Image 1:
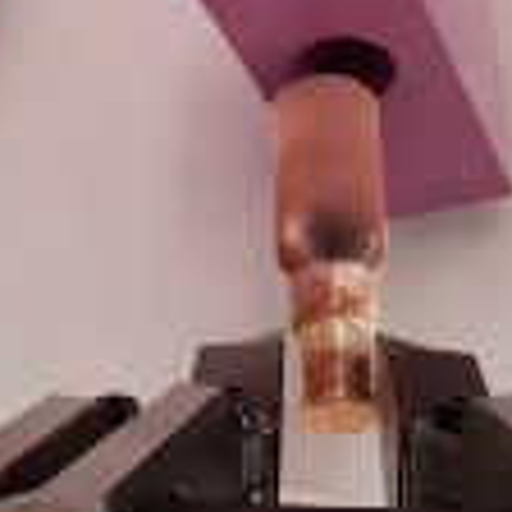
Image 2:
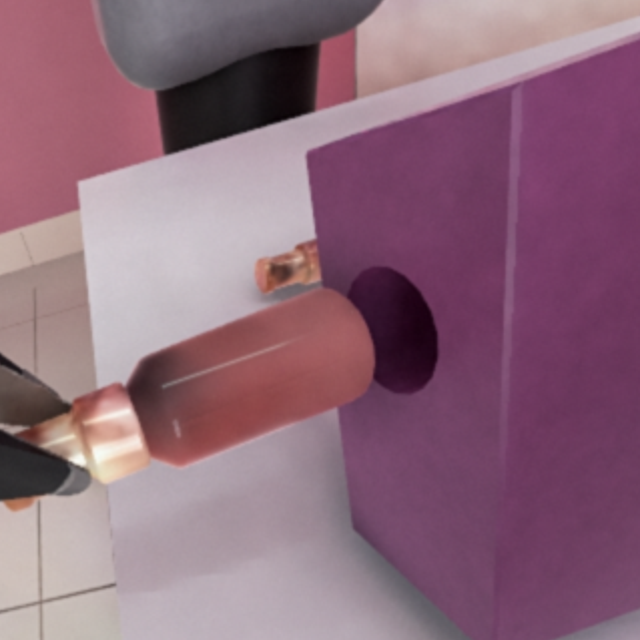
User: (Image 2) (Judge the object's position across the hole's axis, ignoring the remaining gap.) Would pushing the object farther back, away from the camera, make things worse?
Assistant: Yes

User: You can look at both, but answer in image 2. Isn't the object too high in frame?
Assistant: Yes

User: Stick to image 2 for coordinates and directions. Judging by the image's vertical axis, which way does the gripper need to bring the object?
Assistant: Down

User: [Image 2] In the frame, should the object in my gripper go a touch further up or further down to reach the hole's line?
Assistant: down
